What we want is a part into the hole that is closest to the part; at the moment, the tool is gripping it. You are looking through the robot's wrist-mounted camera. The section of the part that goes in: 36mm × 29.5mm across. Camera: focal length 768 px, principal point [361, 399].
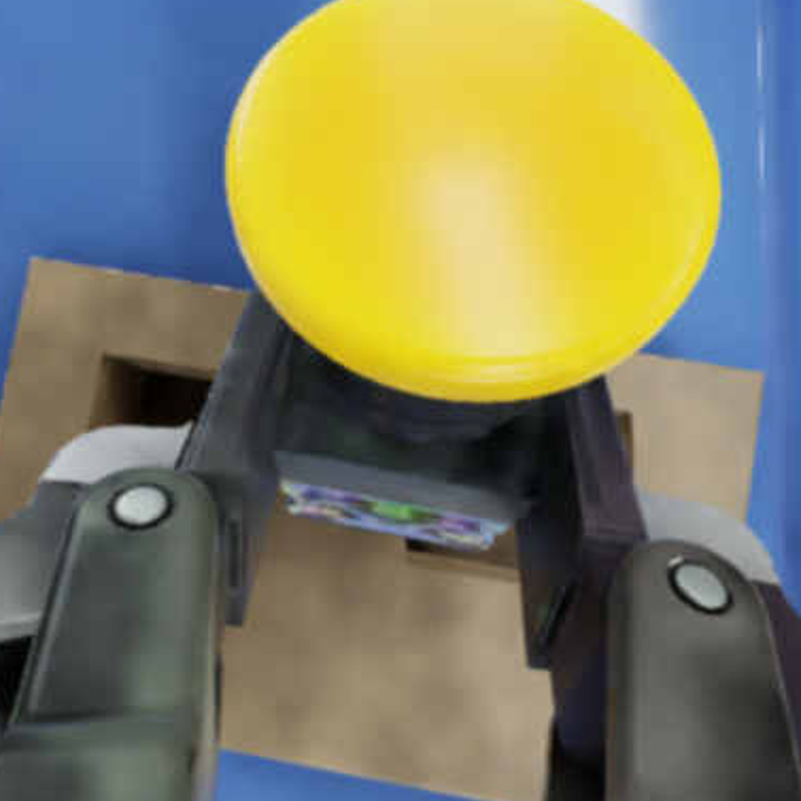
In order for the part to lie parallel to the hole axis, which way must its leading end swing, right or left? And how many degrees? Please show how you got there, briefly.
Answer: Leading end at [400, 453]
50 mm back along its center line: [434, 315]
If it were straight, that would be at [399, 443]
The difference has a component of 36.5 px right
At about 9.5 px/mm, that's 36.5 / 9.5 = 3.8 mm
Its tail end leans asin(3.8 / 50) = 4° that way, so its leading end points left
Final answer: 4° right
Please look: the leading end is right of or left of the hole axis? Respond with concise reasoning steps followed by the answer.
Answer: Leading end at [400, 453], hole at [519, 488]
Gap along the axis ≈ 11.3 mm
Pushed straight in, it lands at [400, 455]
Its miss has a component of 118.2 px left
Scale that way ≈ 5.53 px/mm
Offset = 118.2 / 5.53 = 21.4 mm
Final answer: left
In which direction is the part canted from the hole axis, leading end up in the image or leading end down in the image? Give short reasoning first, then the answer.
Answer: Leading end at [400, 453]
50 mm back along its center line: [434, 315]
If it were straight, that would be at [399, 443]
The difference has a component of 130.0 px up in the image
At about 9.41 px/mm, that's 130.0 / 9.41 = 13.8 mm
Its tail end leans asin(13.8 / 50) = 16° that way, so its leading end points down in the image
Final answer: down
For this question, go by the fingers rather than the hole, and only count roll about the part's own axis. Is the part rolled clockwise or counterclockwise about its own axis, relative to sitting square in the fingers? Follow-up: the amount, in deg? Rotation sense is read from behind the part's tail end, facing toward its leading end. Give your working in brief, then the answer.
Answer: Across its leading end, its midline runs from [299, 434] to [502, 473]
Square in the fingers, that would run from [298, 440] to [503, 467]
So it's rolled about 3° clockwise
Final answer: 3° clockwise
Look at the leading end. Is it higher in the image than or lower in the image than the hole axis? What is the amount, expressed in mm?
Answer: 6.0 mm higher
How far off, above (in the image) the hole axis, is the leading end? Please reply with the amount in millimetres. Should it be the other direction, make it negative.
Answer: 6.0
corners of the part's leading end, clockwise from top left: [316, 360], [512, 397], [491, 555], [280, 514]
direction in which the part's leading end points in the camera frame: [-0.03, 0.36, 0.93]
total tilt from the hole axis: 17°
